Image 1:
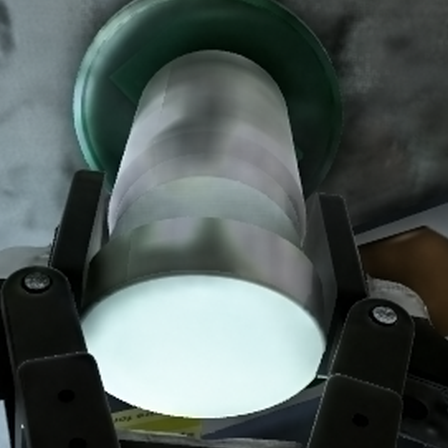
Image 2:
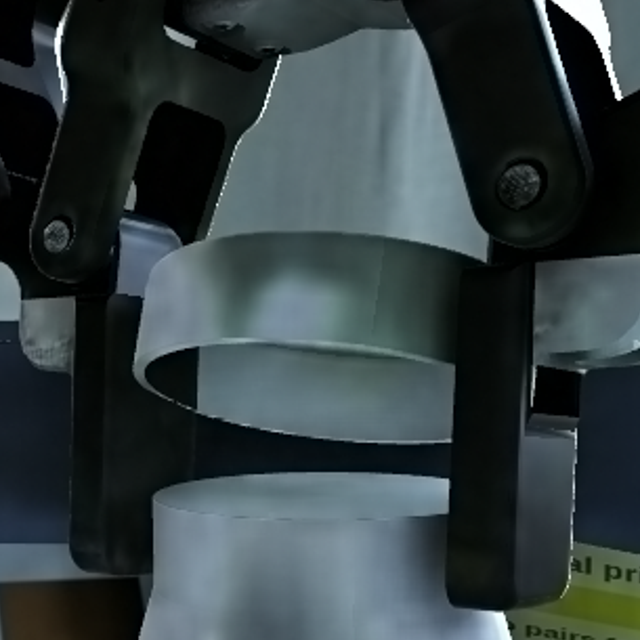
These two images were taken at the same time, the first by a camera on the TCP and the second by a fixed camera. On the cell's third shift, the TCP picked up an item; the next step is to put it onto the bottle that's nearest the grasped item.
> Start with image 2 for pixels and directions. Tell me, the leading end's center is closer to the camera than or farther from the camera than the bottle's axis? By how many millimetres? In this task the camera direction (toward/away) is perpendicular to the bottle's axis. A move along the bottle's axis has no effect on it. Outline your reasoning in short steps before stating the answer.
Image 2: leading end at (324, 397), bottle at (320, 492)
Image 1: leading end at (202, 298), bottle at (205, 266)
Let g be the gap along the axis, d the offset away from image 2's camera, and s the offset to the right in image 2
s ≈ 0.3 mm
In image 2 it looks 12.3 mm out along the axis: 0.99 g + 0.14 d = 12.3
In image 1 it looks 6.5 mm out along the axis: 0.51 g + 0.79 d + 0.35 s = 6.5
Solving: g = 12.4 mm, d = 0.1 mm
So: Farther, 0.1 mm
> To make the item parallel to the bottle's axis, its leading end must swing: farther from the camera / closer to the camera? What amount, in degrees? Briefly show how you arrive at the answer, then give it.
If it were straight, the item would be seen about 86° from end-on
It's seen about 104° from end-on
Its back end leans 104 - 86 = 18° farther from the camera, so its leading end points closer to the camera
So: Farther, 18 degrees
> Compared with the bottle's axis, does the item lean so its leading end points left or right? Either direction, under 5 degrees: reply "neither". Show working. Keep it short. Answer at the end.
Leading end at (324, 397)
10 mm back along its center line: (335, 322)
If it were straight, that would be at (325, 318)
The difference has a component of 10.2 px right
At about 8.06 px/mm, that's 10.2 / 8.06 = 1.3 mm
Its back end leans asin(1.3 / 10) = 7° that way, so its leading end points left
So: Left
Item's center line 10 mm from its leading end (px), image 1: (200, 339)
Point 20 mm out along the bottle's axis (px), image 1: (202, 318)
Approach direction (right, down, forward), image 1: [0.01, -0.38, 0.93]
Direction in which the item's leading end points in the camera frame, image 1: [0.01, -0.67, 0.74]
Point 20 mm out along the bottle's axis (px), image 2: (322, 337)
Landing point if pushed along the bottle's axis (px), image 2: (323, 492)
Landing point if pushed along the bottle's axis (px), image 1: (203, 267)
